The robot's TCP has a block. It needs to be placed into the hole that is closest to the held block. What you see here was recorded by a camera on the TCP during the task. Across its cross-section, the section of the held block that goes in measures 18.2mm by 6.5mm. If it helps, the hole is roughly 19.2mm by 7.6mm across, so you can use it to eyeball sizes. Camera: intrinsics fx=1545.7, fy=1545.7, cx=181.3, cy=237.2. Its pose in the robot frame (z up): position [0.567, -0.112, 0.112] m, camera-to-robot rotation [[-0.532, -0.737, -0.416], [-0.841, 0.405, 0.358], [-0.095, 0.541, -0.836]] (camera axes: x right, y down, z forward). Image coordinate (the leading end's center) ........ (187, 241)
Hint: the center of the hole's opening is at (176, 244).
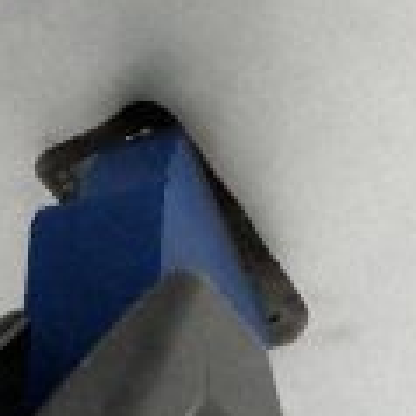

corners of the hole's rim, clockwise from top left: (63, 169), (149, 125), (284, 316), (200, 353)
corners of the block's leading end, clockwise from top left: (99, 146), (183, 123), (272, 330), (192, 348)
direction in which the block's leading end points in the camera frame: [0.17, -0.53, 0.83]
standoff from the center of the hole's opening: 3.0 mm
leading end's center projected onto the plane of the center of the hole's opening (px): (191, 219)
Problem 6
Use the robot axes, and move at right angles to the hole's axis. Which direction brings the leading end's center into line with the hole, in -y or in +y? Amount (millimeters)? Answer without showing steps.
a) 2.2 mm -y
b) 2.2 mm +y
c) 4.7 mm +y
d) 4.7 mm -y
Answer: b
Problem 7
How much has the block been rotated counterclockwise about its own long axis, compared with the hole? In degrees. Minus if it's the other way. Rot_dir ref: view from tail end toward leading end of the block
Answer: -10.4
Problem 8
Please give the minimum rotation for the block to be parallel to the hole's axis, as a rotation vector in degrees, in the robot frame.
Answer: [3, -3, 0]
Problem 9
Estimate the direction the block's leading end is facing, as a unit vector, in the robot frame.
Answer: [-0.05, -0.06, -1.00]
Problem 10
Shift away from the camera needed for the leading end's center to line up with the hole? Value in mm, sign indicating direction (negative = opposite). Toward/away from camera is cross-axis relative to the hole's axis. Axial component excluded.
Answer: +2.5
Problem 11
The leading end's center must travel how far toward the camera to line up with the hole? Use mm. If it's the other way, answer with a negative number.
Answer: -2.5
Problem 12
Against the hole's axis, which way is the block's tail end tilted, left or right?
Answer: left
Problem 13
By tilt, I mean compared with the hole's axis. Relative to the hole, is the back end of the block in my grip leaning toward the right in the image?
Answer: No
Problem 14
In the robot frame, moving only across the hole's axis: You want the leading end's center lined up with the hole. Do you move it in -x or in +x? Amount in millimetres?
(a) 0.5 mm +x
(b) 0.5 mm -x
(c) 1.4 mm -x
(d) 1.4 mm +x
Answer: c
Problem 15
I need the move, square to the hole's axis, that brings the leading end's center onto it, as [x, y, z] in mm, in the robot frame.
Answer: [-1.4, 2.2, 0.0]
